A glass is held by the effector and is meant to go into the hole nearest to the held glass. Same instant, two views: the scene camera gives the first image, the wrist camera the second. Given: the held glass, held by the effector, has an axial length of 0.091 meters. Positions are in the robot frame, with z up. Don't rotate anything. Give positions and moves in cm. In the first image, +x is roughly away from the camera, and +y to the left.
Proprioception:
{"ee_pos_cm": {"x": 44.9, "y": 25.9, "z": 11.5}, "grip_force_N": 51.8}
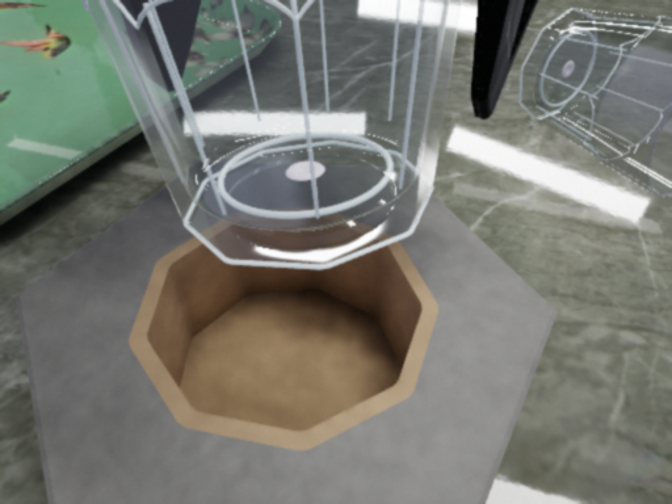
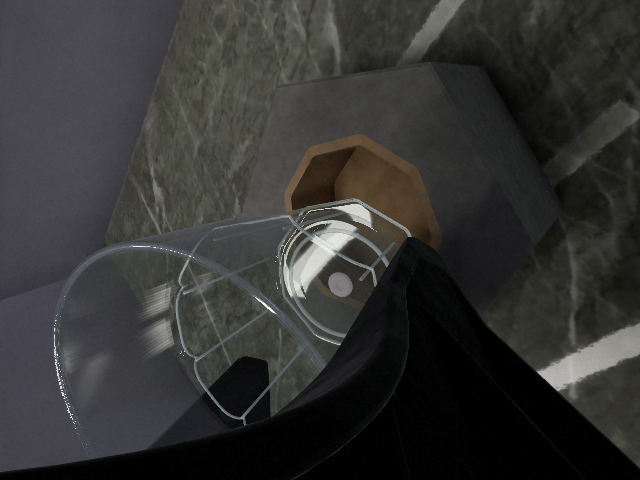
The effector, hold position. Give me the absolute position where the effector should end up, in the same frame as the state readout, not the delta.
{"x": 44.9, "y": 25.9, "z": 11.5}
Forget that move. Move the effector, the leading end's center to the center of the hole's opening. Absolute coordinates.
{"x": 43.3, "y": 26.5, "z": 9.2}
